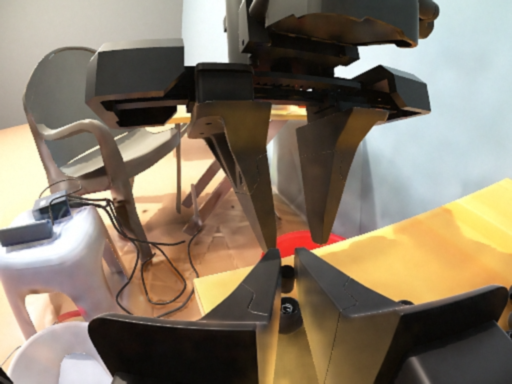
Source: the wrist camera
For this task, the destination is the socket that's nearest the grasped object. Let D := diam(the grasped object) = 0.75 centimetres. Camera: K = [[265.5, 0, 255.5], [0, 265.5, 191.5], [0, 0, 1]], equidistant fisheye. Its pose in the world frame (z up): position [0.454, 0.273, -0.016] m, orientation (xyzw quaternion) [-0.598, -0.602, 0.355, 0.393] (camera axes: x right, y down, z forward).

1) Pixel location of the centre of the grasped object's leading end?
(285, 287)
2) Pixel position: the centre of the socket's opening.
(287, 305)
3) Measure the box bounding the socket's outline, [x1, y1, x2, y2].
[277, 297, 297, 313]
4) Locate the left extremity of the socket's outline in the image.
(277, 303)
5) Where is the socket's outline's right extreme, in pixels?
(298, 307)
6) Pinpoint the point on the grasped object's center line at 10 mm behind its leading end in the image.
(286, 274)
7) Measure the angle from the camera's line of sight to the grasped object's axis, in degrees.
31.7°
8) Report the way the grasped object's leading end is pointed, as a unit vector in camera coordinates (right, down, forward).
[0.04, 0.79, 0.61]
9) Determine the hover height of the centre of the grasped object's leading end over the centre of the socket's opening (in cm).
0.2 cm
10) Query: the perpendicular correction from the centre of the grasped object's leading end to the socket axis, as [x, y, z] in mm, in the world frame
[9.0, 0.3, 0.0]
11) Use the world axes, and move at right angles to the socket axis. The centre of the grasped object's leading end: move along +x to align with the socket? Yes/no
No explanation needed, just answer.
Yes
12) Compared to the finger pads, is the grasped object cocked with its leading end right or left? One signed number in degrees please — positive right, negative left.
0.0
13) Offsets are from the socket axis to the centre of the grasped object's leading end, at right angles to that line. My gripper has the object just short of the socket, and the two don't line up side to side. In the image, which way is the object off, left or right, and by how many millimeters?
Left, 2 mm
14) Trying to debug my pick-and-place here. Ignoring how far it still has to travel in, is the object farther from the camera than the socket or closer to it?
Farther
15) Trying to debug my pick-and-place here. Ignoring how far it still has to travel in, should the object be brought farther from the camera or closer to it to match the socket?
Closer
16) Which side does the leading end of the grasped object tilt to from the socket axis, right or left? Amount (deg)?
Right, 2.3°
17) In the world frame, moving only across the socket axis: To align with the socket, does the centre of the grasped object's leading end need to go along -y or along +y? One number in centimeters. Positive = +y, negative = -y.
0.0
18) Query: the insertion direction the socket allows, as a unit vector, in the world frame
[0.00, 0.00, -1.00]
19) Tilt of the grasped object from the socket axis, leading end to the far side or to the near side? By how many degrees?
Far side, 12.5°
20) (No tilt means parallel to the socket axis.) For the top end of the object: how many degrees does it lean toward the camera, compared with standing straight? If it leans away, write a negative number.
+12.5°
